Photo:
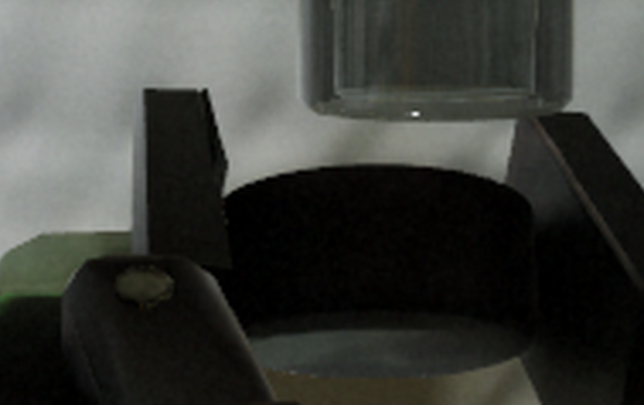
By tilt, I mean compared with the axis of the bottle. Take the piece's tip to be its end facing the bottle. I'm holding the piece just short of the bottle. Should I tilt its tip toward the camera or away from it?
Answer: Toward the camera.
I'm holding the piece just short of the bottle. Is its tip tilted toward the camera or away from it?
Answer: Away from the camera.
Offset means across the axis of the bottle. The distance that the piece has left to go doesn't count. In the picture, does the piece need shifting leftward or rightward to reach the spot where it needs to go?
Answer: It needs shifting rightward.
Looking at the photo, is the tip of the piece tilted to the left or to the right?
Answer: To the left.
